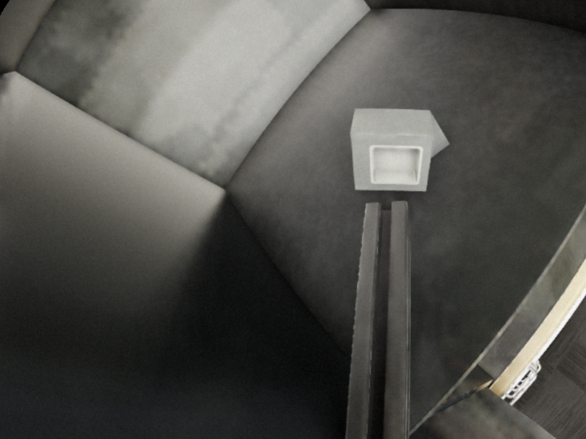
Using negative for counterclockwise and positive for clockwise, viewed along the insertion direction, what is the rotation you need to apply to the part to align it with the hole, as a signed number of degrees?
+8°
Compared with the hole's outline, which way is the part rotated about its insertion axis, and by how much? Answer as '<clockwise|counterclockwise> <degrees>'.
counterclockwise 8
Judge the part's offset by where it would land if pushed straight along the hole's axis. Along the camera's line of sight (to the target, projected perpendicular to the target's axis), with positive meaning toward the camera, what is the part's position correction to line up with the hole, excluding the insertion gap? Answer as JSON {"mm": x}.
{"mm": 17.3}
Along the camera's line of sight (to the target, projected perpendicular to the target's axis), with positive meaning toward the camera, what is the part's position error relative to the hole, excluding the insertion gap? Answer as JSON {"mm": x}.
{"mm": -17.3}
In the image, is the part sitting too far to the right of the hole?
No
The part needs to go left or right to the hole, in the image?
Right
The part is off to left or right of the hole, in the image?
Left
